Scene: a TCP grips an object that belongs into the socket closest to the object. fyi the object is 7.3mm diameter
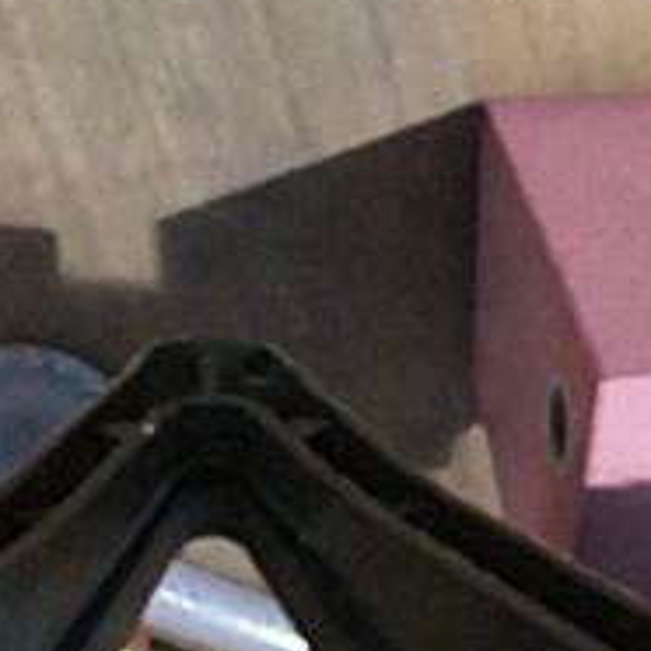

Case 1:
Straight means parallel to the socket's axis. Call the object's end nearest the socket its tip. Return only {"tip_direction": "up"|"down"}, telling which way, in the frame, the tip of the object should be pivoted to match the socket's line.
{"tip_direction": "up"}

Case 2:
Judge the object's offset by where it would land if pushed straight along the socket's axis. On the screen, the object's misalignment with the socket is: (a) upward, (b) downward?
(a) upward
